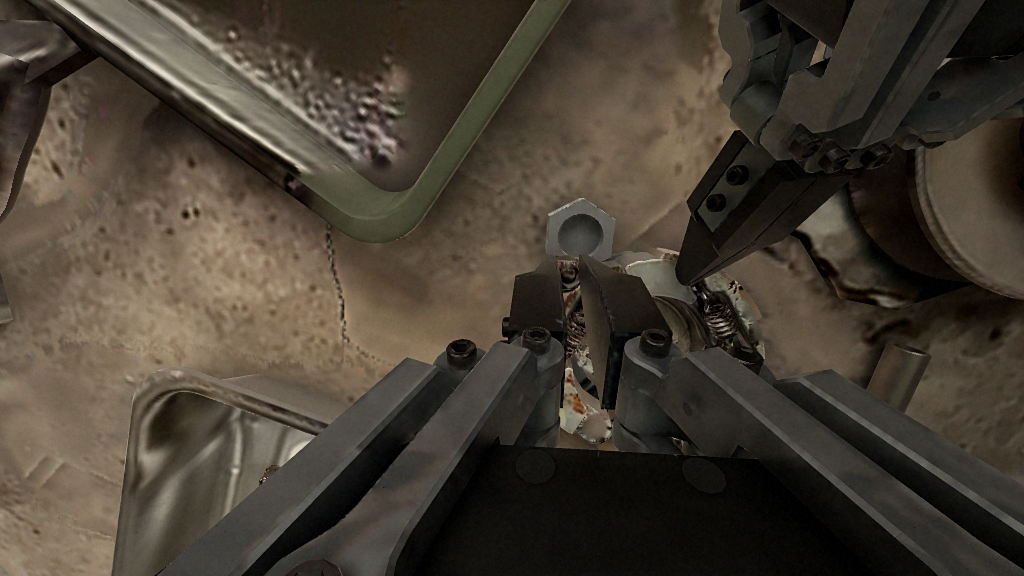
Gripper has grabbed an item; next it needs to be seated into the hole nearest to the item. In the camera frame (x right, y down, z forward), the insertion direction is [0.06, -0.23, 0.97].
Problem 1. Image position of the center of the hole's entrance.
(580, 236)
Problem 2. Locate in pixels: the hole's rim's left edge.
(557, 236)
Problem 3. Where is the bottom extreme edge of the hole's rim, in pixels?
(579, 259)
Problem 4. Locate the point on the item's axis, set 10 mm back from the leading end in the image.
(568, 275)
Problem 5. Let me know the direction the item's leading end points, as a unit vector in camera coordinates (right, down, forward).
[-0.02, -0.12, 0.99]
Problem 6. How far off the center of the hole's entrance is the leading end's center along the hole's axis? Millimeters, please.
Unclear from nearly end-on: roughly 11 to 28 mm. A look from the side would settle it.
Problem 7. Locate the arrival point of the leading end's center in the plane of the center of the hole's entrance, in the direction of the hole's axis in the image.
(560, 265)
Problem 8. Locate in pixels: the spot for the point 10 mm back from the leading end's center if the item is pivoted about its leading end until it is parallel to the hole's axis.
(565, 279)
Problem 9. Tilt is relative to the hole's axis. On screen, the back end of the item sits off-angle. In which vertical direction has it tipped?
Up
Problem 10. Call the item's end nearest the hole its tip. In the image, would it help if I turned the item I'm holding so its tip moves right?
Yes
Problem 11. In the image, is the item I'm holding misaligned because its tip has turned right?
No
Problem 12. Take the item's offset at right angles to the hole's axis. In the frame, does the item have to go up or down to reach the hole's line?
It has to go up in the frame.
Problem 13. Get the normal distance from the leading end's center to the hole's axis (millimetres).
14.4 mm
